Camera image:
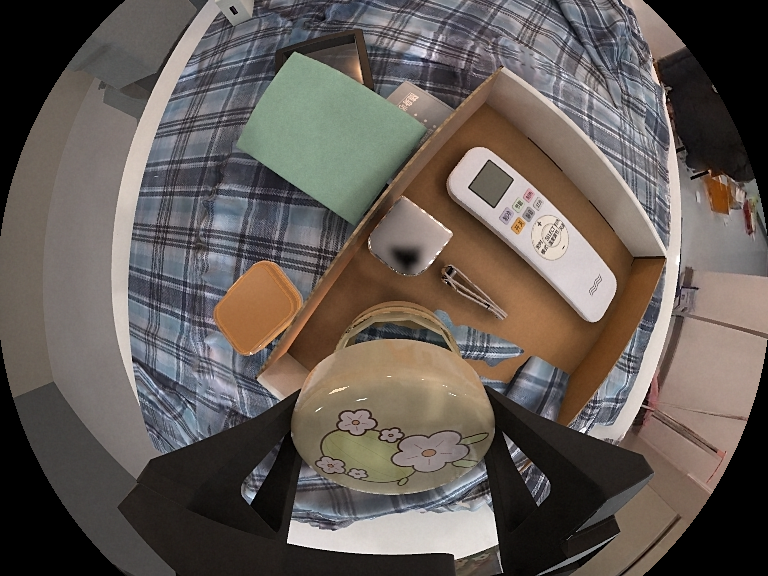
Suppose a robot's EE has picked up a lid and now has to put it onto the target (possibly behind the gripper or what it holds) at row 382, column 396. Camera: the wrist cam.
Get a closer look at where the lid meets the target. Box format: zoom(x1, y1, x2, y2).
zoom(290, 230, 580, 520)
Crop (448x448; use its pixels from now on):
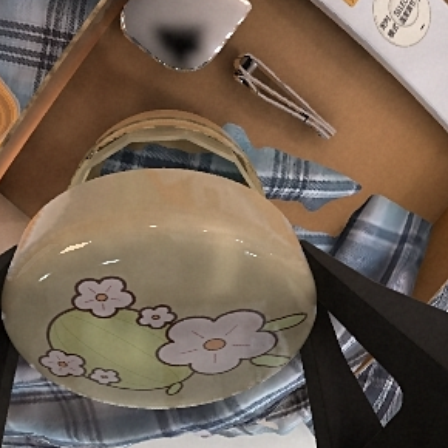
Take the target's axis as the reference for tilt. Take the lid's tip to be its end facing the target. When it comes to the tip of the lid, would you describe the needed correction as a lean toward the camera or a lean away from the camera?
Away
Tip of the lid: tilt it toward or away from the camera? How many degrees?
Away, 15°
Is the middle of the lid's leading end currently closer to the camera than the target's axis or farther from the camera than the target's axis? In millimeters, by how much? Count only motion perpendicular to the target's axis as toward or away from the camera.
1 mm farther
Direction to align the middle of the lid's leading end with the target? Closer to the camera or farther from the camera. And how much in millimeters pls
1 mm closer
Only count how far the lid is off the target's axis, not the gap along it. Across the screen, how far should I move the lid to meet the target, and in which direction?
1 mm to the right
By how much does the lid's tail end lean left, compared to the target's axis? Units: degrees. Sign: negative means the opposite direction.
-2
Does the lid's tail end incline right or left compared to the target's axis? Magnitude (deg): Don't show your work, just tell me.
2° right
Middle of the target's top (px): (164, 234)
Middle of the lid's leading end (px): (158, 289)
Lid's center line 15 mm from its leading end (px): (159, 334)
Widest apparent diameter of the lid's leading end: 285 px
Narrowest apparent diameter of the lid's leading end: 194 px
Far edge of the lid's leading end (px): (155, 363)
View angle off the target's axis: 26°
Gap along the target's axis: 32 mm
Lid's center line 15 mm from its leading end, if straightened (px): (157, 323)
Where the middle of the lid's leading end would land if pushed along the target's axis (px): (161, 236)
